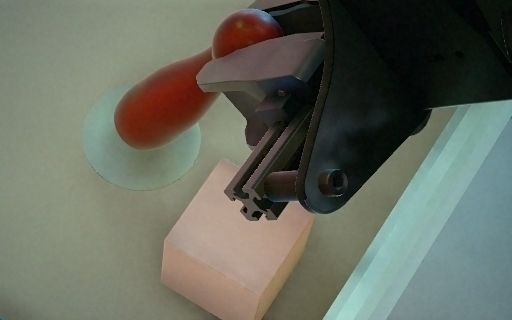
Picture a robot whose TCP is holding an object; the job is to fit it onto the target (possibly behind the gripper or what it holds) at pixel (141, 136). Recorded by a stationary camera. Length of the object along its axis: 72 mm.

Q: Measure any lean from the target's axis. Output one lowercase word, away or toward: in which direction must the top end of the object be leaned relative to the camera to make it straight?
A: away
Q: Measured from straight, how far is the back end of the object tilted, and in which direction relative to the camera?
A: 6°, toward the camera
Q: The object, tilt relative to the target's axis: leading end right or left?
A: Left
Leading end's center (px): (140, 123)
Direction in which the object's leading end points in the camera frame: [-0.49, 0.29, 0.82]
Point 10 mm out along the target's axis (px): (142, 120)
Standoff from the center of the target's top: 8.0 mm
